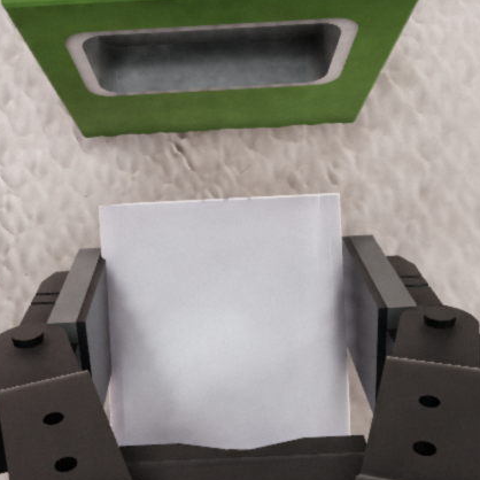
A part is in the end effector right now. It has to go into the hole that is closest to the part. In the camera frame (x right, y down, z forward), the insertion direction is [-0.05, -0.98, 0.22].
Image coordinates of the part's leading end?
(222, 199)

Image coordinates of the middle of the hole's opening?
(212, 61)

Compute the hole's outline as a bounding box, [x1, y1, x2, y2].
[77, 21, 345, 93]

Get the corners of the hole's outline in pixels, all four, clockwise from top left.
(77, 36), (345, 21), (324, 81), (103, 93)

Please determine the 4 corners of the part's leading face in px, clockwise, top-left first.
(92, 206), (130, 203), (339, 192), (338, 194)

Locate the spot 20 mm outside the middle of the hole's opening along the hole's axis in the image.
(217, 148)

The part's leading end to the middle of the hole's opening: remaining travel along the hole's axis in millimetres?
30 mm

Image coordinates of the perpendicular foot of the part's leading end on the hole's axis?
(219, 195)

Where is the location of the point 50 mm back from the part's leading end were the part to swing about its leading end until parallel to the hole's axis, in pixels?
(236, 442)

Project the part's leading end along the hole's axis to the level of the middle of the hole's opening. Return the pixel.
(215, 68)

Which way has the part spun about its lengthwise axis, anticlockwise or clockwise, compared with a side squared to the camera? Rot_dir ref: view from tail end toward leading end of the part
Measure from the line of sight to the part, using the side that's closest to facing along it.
Anticlockwise

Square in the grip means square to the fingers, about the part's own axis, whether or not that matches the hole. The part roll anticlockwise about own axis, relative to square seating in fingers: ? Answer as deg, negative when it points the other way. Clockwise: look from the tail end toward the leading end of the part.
10

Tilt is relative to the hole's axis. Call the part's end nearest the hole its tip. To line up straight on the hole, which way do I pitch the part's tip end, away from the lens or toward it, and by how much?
Away from the lens, 14°

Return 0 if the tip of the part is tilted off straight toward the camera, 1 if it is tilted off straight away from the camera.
0

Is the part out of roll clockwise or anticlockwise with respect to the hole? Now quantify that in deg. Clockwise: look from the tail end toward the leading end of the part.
Anticlockwise, 10 deg

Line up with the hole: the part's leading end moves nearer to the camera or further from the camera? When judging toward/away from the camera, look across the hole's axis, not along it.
Nearer

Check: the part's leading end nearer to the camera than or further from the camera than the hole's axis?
Further

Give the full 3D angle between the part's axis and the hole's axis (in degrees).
14 deg
